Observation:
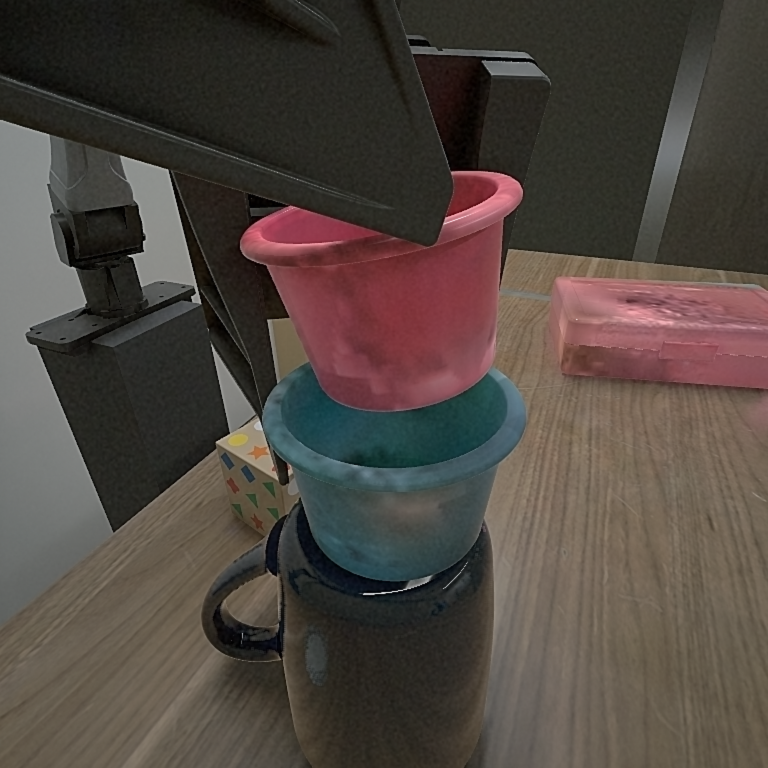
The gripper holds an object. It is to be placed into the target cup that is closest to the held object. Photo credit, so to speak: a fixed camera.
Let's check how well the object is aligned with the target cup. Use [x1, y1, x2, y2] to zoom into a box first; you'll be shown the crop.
[240, 220, 690, 670]
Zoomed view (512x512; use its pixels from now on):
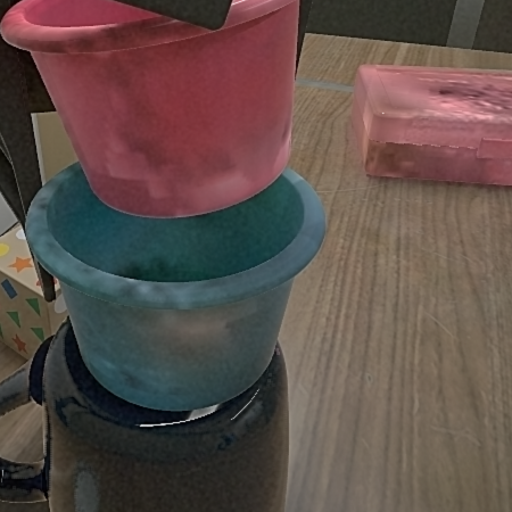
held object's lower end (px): [188, 161]
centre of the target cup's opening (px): [174, 201]
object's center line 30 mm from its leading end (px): [168, 52]
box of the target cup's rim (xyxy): [47, 145, 301, 282]
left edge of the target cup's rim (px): [49, 200]
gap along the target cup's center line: 7 mm
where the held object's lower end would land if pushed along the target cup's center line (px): [188, 184]
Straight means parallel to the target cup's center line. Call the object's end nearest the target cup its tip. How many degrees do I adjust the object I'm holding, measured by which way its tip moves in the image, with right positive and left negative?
-10°
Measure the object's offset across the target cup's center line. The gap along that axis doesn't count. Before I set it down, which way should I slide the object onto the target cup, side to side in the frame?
Left
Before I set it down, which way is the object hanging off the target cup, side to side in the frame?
Right
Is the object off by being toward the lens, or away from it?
Away from the lens, 8 mm.
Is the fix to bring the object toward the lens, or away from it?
Toward the lens, 8 mm.
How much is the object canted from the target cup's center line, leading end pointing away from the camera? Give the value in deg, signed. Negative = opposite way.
+1
